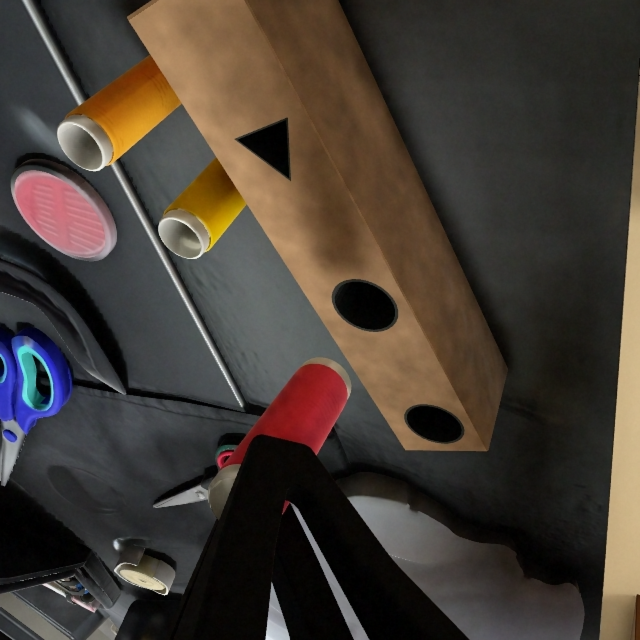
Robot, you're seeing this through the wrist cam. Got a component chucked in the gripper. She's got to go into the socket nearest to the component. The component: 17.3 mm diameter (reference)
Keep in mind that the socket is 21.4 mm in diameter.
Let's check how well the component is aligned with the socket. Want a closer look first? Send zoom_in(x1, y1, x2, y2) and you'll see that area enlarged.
zoom_in(120, 190, 440, 510)
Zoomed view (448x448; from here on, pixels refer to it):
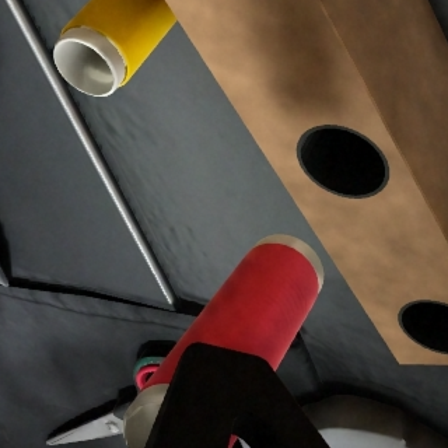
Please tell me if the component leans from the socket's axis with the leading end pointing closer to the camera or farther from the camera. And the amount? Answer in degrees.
Farther, 21°
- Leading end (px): [286, 268]
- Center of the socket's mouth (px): [342, 162]
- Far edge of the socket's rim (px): [329, 189]
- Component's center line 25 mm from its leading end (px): [244, 332]
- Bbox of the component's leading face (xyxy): [249, 233, 324, 303]
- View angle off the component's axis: 35°
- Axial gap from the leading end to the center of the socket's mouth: 34.7 mm
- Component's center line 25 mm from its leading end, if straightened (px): [239, 363]
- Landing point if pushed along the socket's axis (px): [339, 161]
